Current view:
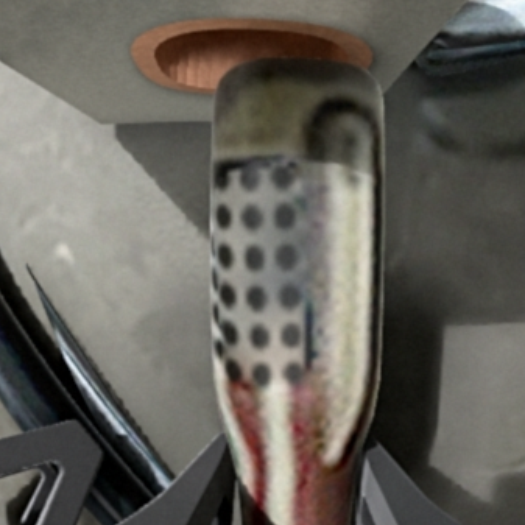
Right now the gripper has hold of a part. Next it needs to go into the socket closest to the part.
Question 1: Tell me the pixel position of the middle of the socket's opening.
(251, 64)
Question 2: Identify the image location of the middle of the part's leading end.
(298, 77)
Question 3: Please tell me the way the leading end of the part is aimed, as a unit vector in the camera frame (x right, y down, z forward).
[0.02, -0.99, -0.11]
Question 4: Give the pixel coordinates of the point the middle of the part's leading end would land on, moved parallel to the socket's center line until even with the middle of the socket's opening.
(298, 68)
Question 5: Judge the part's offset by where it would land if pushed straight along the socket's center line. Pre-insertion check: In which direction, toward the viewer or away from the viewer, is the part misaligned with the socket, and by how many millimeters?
Away from the viewer, 1.6 mm
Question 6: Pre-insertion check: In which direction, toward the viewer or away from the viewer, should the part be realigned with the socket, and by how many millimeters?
Toward the viewer, 1.6 mm
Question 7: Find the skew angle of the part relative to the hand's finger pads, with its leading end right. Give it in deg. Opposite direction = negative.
0
